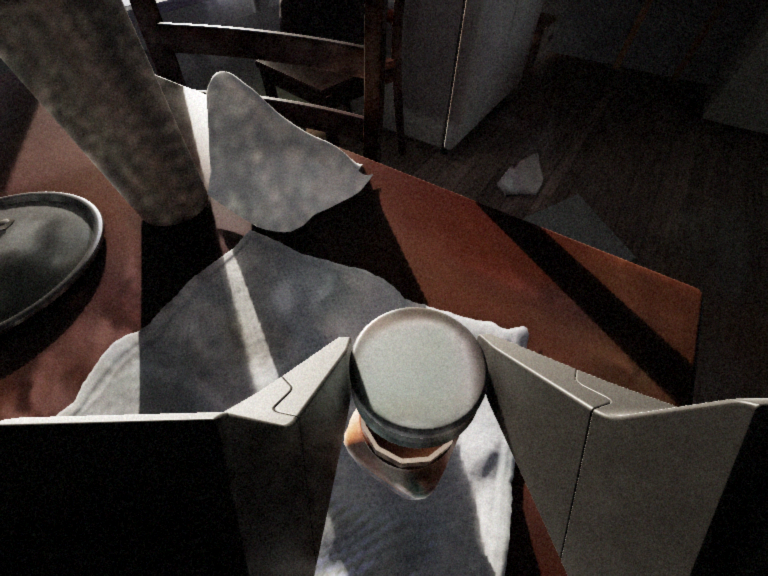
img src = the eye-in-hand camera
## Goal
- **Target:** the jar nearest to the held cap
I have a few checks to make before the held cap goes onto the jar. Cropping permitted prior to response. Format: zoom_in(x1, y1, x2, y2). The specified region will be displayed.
zoom_in(320, 320, 550, 550)
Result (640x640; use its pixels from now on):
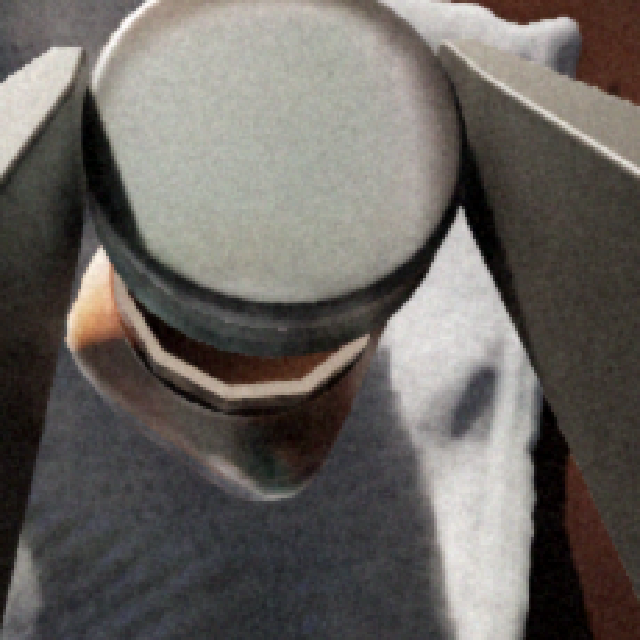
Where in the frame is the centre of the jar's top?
(249, 243)
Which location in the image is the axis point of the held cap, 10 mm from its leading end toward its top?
(271, 126)
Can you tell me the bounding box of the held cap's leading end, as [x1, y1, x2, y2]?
[85, 18, 445, 357]
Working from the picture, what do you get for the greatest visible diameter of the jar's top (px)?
289 px
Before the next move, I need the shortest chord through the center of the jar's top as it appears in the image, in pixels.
270 px
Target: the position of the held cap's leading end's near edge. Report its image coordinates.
(225, 352)
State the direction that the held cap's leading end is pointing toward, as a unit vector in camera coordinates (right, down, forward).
[-0.01, 0.65, 0.76]
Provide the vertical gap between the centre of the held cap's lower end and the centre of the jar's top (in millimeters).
14.8 mm
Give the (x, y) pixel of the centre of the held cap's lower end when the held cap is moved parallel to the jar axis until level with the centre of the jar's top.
(255, 208)
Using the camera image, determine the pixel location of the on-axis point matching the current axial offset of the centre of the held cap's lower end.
(257, 204)
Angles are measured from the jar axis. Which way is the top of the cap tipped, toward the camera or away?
away
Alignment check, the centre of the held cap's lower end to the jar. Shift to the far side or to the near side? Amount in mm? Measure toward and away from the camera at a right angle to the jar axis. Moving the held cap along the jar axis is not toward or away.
near side, 4.6 mm
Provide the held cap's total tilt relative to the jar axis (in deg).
4°
